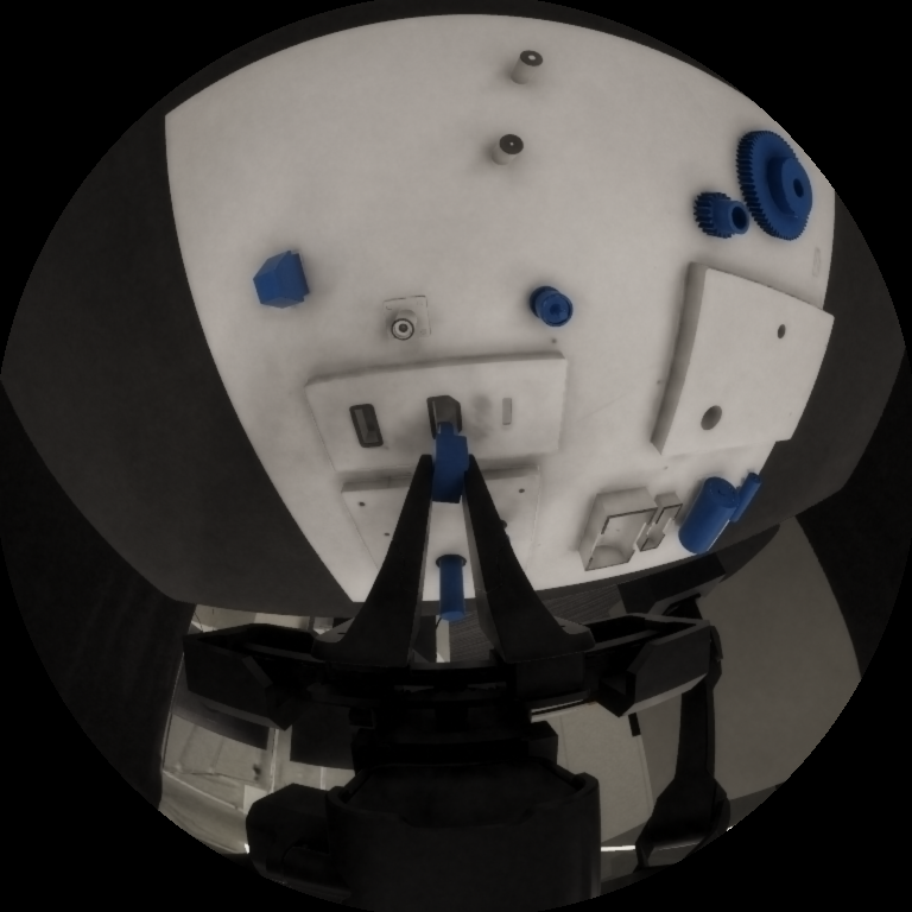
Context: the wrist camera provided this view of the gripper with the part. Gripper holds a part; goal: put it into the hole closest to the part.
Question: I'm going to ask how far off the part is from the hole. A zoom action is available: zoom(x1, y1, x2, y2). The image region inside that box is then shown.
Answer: zoom(380, 380, 520, 520)
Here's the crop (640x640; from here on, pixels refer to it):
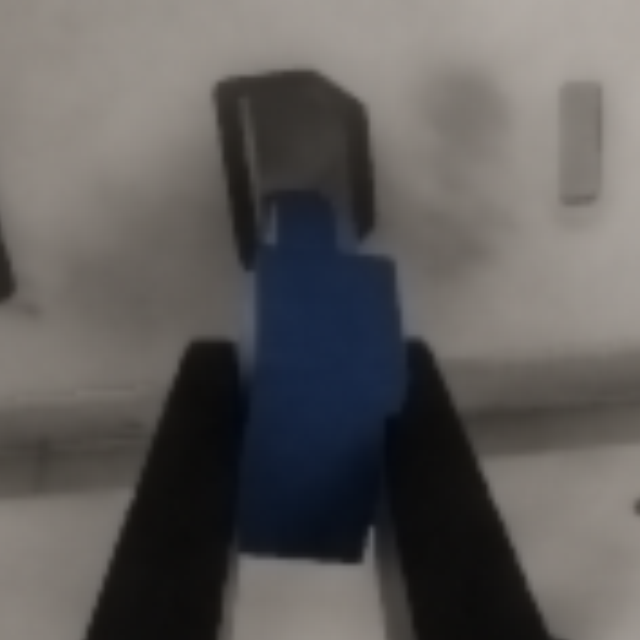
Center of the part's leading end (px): [302, 274]
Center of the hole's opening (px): [298, 174]
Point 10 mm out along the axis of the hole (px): [300, 231]
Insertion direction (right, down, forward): [-0.04, -0.63, 0.78]
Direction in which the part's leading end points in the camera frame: [-0.05, -0.63, 0.78]
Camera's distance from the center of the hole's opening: 14.3 cm

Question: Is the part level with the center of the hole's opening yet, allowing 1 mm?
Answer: No
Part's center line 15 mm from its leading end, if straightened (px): [305, 375]
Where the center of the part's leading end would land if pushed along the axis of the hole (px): [301, 223]

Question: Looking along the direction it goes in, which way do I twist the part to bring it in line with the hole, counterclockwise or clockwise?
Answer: Twist it 16° counterclockwise.

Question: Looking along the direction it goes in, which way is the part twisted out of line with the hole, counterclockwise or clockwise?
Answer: It's twisted 16° clockwise out of line.

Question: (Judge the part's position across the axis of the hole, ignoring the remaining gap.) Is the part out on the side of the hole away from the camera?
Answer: Yes

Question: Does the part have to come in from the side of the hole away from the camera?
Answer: Yes

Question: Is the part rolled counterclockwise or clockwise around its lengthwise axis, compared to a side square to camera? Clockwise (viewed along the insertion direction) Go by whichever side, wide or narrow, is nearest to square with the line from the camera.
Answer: Clockwise

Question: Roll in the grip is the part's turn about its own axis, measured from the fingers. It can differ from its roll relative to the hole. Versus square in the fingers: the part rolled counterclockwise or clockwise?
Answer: Clockwise

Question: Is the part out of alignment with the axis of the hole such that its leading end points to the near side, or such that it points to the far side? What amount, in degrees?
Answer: 0 degrees
